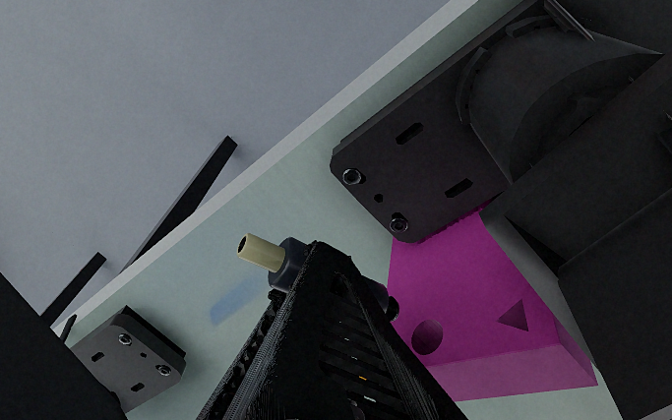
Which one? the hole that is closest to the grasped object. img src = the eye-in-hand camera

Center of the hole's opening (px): [426, 336]
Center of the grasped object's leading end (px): [393, 310]
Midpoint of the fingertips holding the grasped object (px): [318, 261]
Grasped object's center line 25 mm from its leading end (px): [341, 288]
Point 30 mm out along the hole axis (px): [382, 292]
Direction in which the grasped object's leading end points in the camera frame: [0.84, 0.47, 0.26]
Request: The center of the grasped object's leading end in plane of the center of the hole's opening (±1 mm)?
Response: No
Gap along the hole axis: 0.0284 m
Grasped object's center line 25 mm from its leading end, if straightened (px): [351, 270]
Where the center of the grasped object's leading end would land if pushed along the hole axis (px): [436, 354]
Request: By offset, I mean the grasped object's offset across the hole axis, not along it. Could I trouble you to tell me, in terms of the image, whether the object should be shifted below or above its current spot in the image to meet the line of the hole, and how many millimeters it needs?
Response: Above, 2.2 mm
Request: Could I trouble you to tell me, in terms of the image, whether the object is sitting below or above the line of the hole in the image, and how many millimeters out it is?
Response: Below, 2.2 mm
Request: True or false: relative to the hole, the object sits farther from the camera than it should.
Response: False
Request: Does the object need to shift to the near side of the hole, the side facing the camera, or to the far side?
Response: far
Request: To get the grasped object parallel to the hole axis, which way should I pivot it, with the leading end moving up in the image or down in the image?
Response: Down
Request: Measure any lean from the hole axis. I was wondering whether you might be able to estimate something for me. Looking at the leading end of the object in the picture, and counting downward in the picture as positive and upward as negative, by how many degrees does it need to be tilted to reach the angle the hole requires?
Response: +17°
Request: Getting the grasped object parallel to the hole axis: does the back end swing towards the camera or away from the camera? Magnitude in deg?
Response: 2° away
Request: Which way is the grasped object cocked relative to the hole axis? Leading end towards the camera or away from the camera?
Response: Away
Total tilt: 18°
